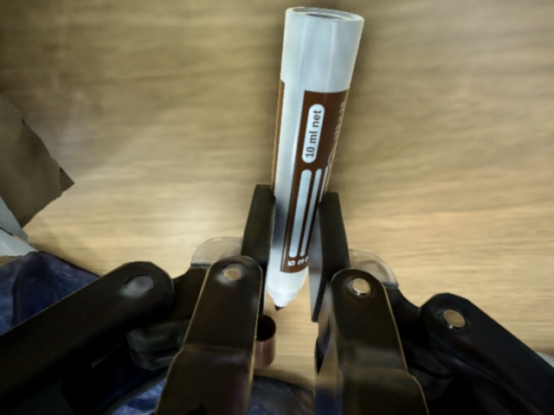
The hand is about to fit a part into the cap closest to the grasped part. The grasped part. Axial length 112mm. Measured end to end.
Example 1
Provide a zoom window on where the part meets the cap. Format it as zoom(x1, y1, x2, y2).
zoom(220, 240, 370, 390)
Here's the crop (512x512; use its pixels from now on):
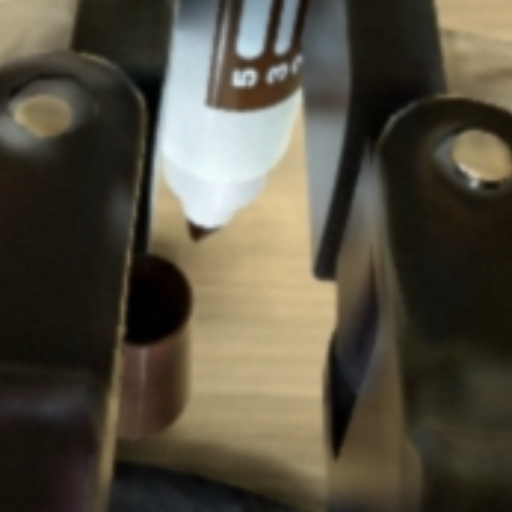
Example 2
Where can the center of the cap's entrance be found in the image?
(140, 297)
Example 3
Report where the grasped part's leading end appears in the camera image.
(206, 235)
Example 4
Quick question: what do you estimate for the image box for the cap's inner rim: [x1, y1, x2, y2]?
[91, 255, 189, 342]
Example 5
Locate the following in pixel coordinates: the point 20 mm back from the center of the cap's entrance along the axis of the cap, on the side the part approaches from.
(149, 214)
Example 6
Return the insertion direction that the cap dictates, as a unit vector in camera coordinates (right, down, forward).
[-0.09, 0.77, 0.63]
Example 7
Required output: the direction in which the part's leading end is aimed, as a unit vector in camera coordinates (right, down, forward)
[-0.09, 0.79, 0.60]
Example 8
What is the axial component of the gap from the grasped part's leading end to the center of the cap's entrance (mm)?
24.2 mm
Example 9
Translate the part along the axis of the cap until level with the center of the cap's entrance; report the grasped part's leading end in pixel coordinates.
(190, 336)
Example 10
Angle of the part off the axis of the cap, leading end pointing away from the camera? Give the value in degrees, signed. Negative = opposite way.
-2
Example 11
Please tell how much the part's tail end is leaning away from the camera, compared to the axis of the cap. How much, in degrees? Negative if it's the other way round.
+2
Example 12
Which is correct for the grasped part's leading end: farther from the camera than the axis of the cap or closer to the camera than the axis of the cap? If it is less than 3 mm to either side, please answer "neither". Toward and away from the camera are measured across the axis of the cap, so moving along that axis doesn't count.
Closer
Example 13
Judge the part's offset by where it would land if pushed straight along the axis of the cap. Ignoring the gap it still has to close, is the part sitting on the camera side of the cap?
Yes
